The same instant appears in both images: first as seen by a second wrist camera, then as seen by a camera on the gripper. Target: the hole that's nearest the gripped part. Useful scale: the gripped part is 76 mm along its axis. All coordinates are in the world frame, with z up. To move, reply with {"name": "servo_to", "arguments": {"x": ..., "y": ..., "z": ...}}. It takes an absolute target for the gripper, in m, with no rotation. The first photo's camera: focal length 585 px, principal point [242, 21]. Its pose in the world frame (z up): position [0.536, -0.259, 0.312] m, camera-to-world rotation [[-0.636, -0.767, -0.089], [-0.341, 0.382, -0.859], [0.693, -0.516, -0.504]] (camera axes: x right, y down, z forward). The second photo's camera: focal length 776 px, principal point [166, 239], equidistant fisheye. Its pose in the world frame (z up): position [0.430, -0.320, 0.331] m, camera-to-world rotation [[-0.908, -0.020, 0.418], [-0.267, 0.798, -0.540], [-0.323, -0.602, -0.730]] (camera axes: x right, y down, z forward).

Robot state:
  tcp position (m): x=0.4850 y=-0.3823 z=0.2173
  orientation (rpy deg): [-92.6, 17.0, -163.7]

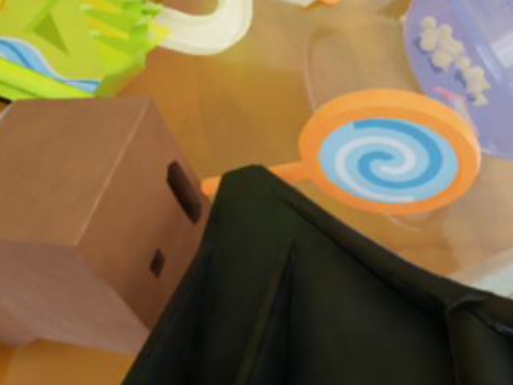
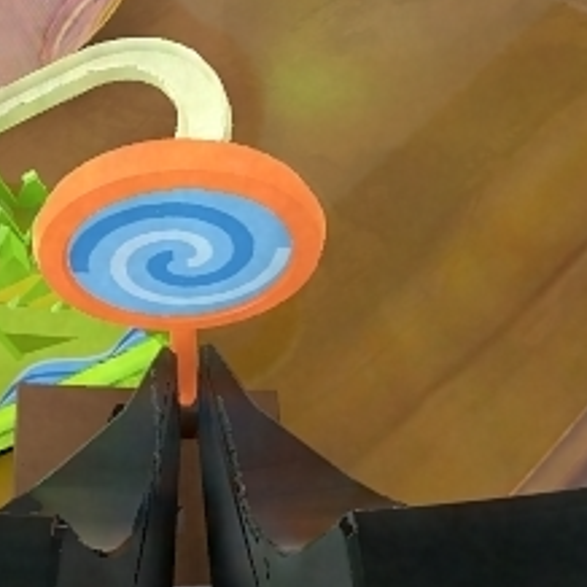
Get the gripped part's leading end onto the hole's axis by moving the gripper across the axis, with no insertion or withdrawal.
{"name": "servo_to", "arguments": {"x": 0.4868, "y": -0.3771, "z": 0.2183}}
